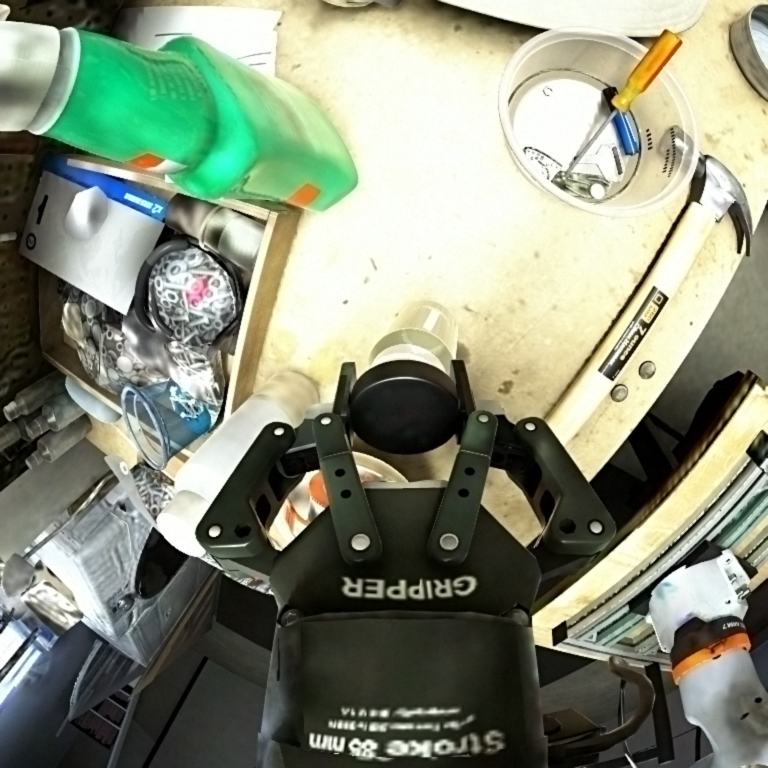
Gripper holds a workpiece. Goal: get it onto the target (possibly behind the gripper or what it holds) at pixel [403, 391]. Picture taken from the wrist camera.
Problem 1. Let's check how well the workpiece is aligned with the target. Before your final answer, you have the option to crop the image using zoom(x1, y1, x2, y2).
zoom(330, 320, 500, 490)
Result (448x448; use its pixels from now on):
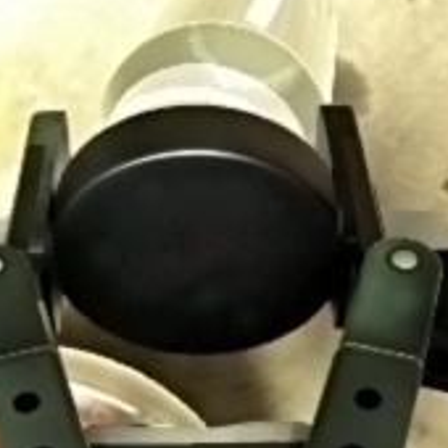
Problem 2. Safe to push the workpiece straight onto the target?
Not yet. Swing the workpiece's tail end 12° left and 13° closer to the camera, pivoting on its leading end. Move the workpiece 2.2 mm left. Then push it straight on.
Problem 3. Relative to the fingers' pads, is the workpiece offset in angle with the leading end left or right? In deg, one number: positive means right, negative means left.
1
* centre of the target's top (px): [194, 189]
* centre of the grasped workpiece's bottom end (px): [197, 217]
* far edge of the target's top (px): [163, 278]
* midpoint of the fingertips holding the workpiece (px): [195, 139]
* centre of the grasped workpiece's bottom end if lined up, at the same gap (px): [185, 213]
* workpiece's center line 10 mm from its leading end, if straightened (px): [188, 245]
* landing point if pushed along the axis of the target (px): [206, 193]
